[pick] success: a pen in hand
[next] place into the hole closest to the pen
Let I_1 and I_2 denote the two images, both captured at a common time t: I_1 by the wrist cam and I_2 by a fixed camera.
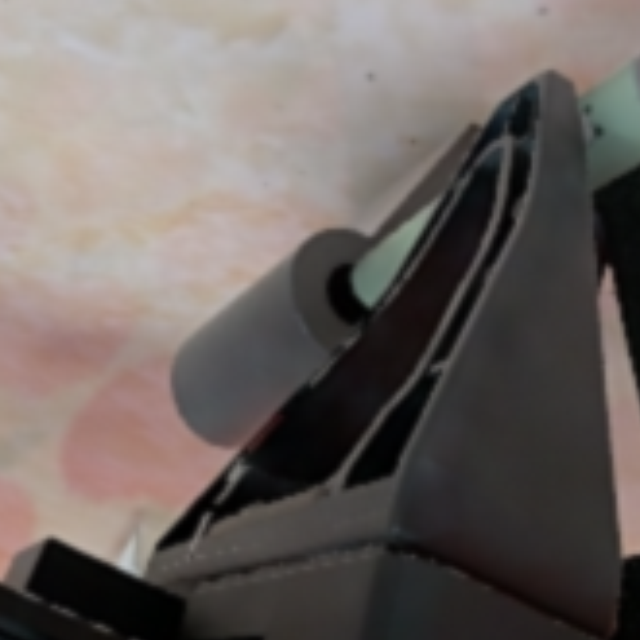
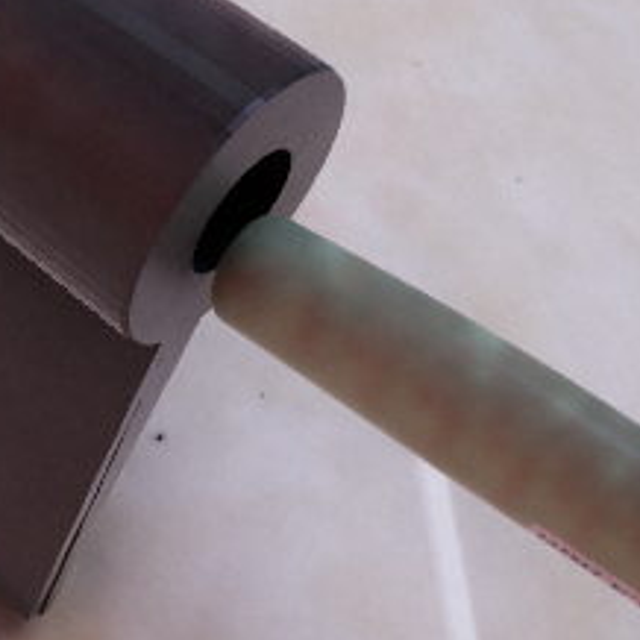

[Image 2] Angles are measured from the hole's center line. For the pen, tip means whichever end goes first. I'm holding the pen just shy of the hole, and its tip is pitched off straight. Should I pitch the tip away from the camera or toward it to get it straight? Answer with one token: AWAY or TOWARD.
TOWARD

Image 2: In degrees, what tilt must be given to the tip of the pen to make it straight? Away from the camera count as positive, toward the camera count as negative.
-3°

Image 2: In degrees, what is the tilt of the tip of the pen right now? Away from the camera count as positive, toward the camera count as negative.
+3°

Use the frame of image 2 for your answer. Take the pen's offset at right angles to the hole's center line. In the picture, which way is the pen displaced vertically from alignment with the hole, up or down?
Down

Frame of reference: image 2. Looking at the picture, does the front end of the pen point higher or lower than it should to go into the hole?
lower

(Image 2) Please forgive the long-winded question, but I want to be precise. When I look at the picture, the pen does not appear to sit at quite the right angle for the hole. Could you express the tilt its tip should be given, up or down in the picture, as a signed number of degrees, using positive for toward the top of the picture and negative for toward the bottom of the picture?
+6°
